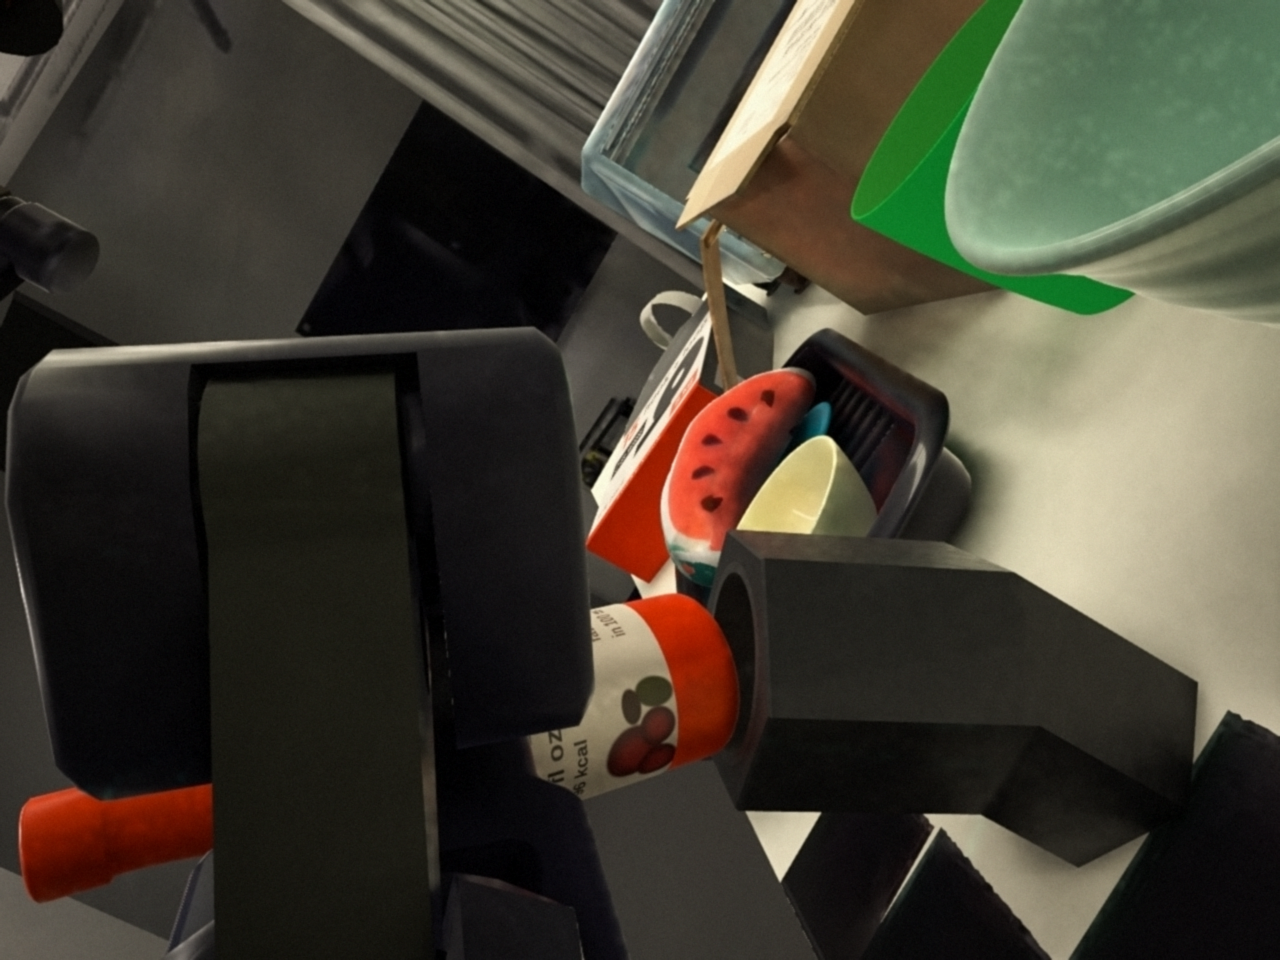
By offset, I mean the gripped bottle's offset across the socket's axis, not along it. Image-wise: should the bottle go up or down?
Up
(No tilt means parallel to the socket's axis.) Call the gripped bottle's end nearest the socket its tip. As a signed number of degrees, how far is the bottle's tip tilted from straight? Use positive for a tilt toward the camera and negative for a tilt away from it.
-18°
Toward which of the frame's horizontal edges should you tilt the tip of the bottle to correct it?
Toward the bottom edge
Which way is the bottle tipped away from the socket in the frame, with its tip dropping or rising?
rising
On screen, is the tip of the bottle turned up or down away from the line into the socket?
up
